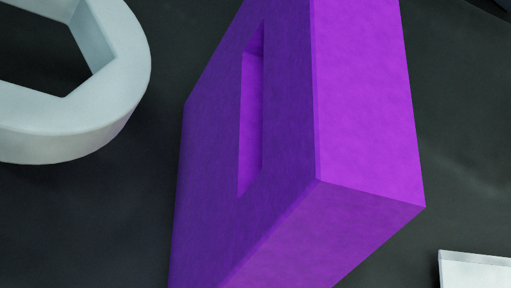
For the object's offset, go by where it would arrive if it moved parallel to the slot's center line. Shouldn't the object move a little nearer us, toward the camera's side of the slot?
No

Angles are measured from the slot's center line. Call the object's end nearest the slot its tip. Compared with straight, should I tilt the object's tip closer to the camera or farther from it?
Closer to the camera.

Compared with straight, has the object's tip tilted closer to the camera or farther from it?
Farther from the camera.

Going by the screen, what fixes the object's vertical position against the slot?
Bring it higher

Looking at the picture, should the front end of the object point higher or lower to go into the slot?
higher

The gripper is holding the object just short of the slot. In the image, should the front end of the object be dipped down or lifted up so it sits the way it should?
up
